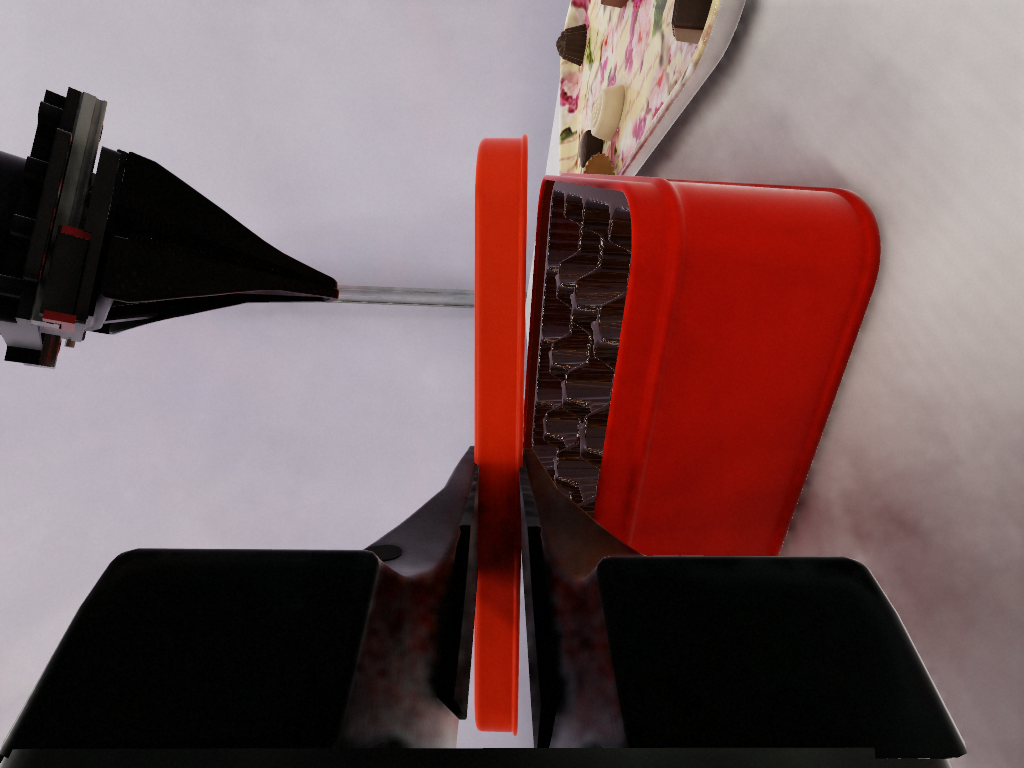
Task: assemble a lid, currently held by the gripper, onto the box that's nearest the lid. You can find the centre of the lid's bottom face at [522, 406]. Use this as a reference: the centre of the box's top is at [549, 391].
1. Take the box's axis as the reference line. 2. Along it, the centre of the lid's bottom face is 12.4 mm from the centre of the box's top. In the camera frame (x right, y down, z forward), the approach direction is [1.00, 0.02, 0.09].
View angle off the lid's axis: 90°
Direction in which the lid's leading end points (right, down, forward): [1.00, 0.02, -0.02]
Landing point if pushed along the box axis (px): [548, 407]
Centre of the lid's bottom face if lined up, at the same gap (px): [522, 391]
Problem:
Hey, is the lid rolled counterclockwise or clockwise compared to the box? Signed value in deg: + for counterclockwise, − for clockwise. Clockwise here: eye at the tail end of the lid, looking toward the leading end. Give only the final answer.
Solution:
15
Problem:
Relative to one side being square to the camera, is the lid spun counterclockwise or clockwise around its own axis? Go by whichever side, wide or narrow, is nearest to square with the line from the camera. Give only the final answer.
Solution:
Clockwise
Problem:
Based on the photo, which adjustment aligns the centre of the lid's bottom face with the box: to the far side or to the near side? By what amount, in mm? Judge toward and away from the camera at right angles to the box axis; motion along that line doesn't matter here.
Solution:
Hard to tell from this view: somewhere between 10.0 mm to the near side and 3.0 mm to the far side. I'd look again from closer, or from another side.
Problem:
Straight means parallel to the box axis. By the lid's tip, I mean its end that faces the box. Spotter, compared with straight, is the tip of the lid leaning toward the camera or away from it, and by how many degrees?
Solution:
Toward the camera, 6°
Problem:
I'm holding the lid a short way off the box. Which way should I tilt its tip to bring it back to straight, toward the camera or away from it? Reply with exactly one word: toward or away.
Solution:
away
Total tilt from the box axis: 6°
